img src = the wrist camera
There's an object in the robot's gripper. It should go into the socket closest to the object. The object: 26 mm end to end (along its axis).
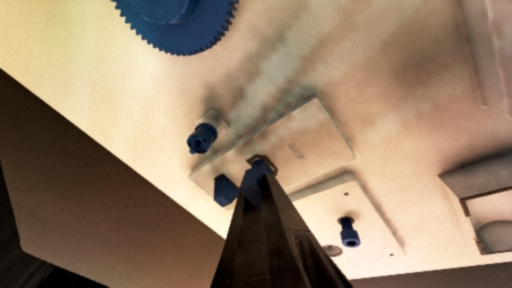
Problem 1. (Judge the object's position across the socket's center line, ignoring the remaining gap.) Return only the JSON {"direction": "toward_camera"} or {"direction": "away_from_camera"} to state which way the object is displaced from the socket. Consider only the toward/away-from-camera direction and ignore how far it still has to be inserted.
{"direction": "toward_camera"}
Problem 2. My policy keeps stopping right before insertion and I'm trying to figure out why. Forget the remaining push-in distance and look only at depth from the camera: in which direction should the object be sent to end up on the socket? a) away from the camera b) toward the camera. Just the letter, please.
a
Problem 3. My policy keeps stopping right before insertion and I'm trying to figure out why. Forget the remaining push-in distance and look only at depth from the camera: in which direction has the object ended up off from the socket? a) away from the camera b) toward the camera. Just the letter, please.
b
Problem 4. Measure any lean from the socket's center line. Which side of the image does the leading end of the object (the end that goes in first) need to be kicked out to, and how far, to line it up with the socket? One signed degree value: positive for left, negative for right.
2°
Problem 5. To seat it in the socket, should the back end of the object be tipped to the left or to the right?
right
